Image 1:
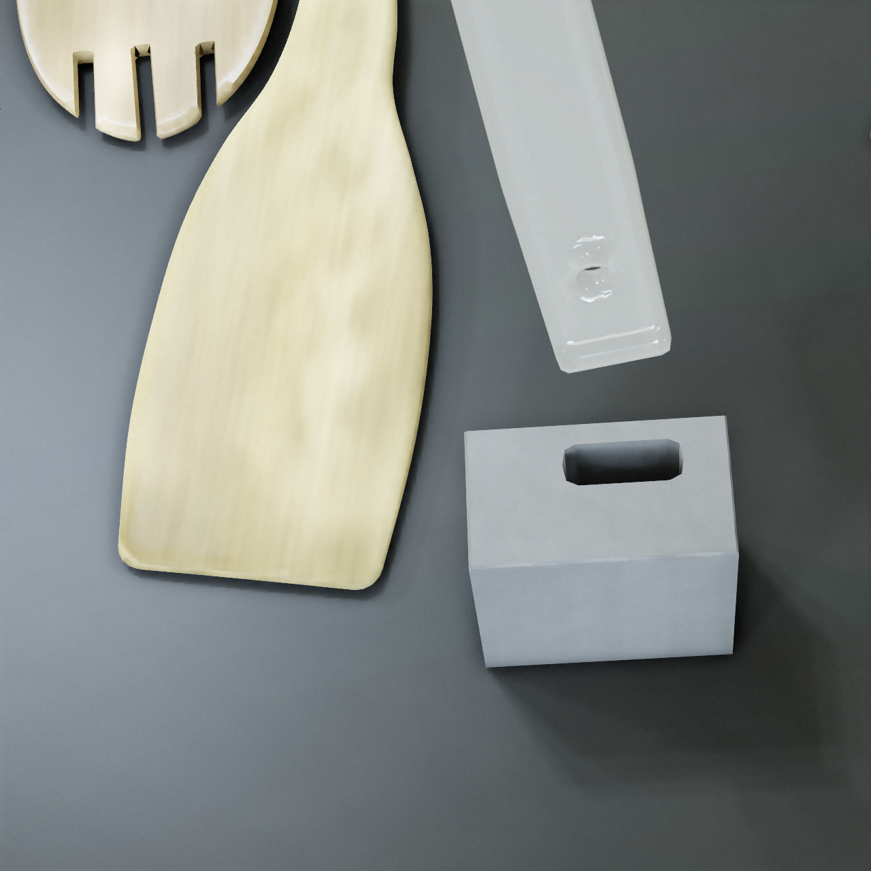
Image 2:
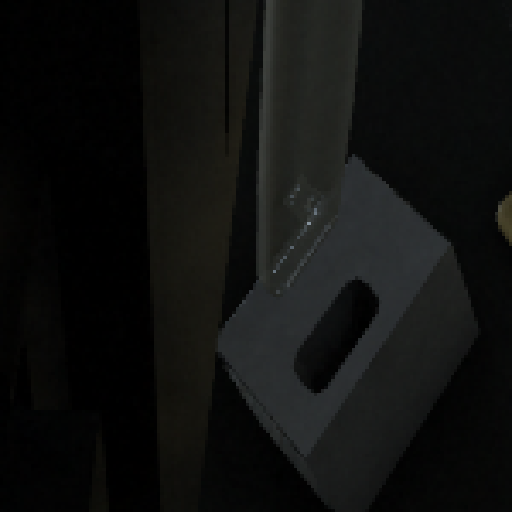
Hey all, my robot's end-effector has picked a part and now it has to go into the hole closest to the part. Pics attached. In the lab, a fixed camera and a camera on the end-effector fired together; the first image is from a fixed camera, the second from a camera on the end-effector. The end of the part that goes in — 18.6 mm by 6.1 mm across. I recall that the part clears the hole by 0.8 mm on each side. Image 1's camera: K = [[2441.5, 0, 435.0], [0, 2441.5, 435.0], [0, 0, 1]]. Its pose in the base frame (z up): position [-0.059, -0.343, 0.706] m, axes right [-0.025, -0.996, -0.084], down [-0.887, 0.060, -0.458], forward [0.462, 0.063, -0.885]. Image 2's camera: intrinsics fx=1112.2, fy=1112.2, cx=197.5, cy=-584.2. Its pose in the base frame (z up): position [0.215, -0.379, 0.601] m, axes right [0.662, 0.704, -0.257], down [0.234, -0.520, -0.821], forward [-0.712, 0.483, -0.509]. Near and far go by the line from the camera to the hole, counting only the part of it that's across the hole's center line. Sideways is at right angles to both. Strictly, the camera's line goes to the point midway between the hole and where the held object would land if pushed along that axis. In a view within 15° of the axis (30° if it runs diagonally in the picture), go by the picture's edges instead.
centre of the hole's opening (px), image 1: (622,462)
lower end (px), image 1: (616,354)
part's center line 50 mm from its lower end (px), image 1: (551,124)
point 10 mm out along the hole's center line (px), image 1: (621,434)
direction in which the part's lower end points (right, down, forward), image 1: [0.23, 0.61, 0.76]
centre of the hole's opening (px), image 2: (336,333)
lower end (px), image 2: (298,247)
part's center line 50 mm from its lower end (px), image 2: (309,109)
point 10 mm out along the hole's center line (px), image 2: (326,312)
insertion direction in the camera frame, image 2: [0.26, 0.82, 0.51]
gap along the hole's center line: 36.4 mm
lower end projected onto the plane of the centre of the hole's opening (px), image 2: (338,331)
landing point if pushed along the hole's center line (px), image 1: (620,461)

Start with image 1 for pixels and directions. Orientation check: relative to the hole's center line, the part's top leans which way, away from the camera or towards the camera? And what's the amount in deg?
away, 11°

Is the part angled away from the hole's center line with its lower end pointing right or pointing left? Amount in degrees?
right, 9°

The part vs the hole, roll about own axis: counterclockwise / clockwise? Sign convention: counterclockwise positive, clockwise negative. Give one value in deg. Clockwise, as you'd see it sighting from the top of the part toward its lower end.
+4

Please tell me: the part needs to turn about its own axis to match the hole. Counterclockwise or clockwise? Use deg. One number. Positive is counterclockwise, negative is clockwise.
-4

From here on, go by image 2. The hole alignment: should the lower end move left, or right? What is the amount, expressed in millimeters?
left, 0.5 mm
